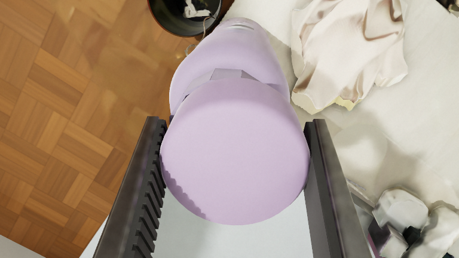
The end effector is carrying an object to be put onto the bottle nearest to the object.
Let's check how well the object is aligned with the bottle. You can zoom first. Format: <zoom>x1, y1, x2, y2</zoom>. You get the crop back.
<zoom>120, 10, 350, 240</zoom>
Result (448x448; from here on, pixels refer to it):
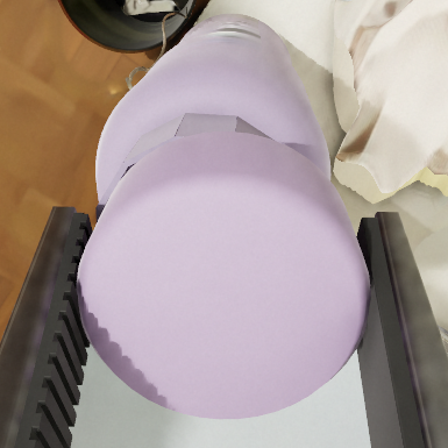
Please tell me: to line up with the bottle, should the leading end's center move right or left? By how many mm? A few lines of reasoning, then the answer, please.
Leading end at (225, 248), bottle at (200, 240)
Gap along the axis ≈ 3.2 mm
Pushed straight on, it lands at (225, 242)
Its miss has a component of 25.3 px right
Scale that way ≈ 4.34 px/mm
Offset = 25.3 / 4.34 = 5.8 mm
Answer: 5.8 mm left
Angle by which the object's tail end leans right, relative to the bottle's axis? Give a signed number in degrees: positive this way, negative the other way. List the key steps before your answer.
Leading end at (225, 248)
20 mm back along its center line: (222, 299)
If it were straight, that would be at (221, 292)
The difference has a component of 2.4 px right
At about 5.14 px/mm, that's 2.4 / 5.14 = 0.5 mm
Its tail end leans asin(0.5 / 20) = 1° that way, so its leading end points left
Answer: +1
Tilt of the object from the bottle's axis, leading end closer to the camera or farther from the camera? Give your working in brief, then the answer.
If it were straight, the object would be seen about 25° from end-on
It's seen about 30° from end-on
Its tail end leans 30 - 25 = 5° farther from the camera, so its leading end points closer to the camera
Answer: closer
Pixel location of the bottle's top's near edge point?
(214, 135)
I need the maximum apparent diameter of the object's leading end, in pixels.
248
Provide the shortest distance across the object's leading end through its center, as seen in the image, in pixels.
215
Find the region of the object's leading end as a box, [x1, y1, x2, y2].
[102, 129, 349, 346]
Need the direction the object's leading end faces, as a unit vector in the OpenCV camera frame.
[0.05, -0.47, 0.88]
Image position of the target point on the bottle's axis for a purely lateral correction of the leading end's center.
(199, 246)
